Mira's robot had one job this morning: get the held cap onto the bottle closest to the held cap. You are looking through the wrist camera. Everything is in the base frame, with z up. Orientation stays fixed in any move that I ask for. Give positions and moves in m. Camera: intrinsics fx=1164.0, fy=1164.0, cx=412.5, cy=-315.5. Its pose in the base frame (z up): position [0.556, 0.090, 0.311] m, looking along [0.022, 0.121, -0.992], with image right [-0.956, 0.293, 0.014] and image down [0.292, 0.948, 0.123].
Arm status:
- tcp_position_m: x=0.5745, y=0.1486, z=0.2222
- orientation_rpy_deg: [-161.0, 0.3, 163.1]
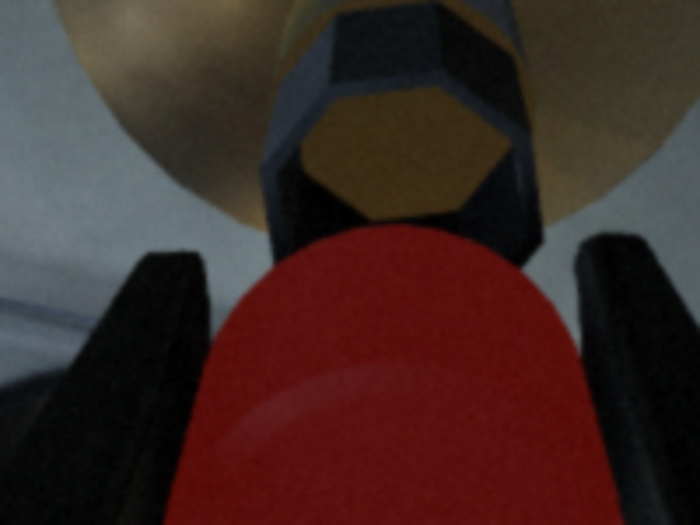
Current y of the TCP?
0.1486

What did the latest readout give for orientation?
[-161.0, 0.3, 163.1]
